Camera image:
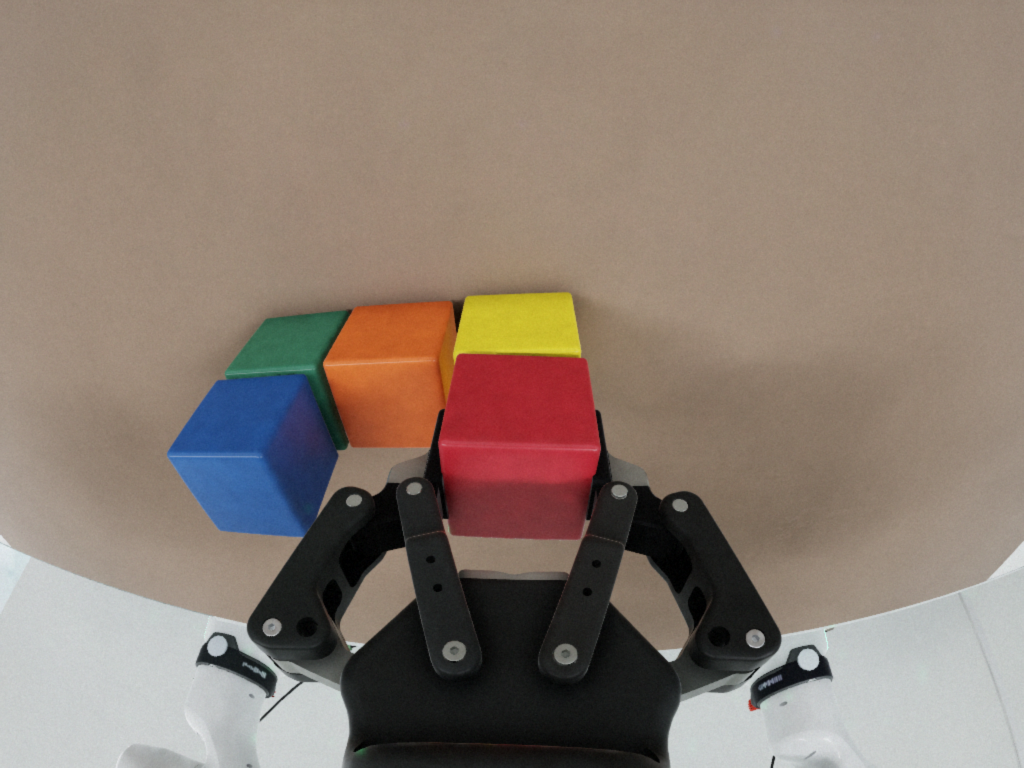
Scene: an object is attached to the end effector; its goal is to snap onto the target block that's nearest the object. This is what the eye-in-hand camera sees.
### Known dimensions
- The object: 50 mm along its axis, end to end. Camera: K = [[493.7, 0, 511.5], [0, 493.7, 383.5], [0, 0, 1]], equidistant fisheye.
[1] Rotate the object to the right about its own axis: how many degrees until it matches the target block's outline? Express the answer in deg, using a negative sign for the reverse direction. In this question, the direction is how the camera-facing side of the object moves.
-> -4
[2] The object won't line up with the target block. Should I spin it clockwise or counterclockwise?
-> Spin it 4° counterclockwise.
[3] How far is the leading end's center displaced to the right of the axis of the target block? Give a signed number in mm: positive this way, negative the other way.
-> 0.3
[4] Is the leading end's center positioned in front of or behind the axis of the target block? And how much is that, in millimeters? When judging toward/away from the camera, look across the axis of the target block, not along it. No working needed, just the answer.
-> 0.3 mm in front
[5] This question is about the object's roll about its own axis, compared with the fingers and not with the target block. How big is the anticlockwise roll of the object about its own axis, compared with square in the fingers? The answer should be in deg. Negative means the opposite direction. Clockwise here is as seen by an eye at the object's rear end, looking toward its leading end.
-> -2
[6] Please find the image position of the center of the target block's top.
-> (519, 401)
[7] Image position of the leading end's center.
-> (520, 404)
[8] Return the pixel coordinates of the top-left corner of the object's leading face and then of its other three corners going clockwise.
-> (456, 351), (587, 355), (574, 449), (462, 445)
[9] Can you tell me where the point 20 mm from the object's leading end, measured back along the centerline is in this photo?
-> (519, 437)
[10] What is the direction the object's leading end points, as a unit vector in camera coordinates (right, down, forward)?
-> [0.03, -0.60, 0.80]
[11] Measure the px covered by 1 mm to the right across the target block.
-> 2.4
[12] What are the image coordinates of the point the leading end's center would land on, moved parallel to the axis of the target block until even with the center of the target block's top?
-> (520, 401)
